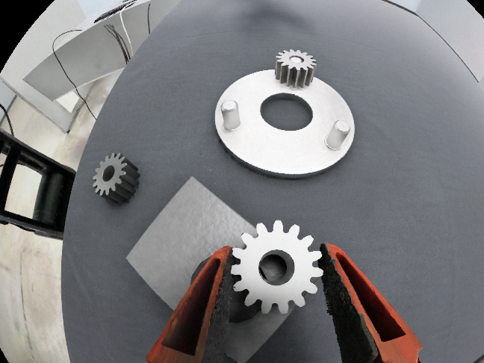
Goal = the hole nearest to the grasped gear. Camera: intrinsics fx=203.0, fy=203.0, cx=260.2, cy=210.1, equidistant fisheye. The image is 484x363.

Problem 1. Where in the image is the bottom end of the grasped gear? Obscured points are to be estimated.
(273, 267)
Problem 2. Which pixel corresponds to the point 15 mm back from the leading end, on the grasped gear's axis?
(275, 267)
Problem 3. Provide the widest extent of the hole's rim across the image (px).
81
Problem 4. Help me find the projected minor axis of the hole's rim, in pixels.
76
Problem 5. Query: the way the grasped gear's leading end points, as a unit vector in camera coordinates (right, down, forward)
[0.00, 0.28, 0.96]
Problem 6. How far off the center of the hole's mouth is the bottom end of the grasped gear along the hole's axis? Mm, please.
Hard to tell when looking along the axis: about 0 to 8 mm. A side view would settle it.
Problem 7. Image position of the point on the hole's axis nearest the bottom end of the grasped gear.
(227, 292)
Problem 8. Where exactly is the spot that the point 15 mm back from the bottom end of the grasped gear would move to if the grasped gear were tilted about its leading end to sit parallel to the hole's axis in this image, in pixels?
(275, 268)
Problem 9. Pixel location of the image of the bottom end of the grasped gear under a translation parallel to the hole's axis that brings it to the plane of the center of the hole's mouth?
(272, 267)
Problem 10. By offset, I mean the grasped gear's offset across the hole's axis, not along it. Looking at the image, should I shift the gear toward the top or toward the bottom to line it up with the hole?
Shift it toward the bottom of the image.
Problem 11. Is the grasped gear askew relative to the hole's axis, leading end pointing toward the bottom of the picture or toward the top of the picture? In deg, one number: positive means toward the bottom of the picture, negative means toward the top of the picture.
+2
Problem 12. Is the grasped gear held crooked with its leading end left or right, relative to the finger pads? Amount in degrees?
0°
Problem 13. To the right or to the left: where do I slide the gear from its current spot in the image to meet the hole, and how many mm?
To the left, 25 mm
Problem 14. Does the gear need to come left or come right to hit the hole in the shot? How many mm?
Left, 25 mm
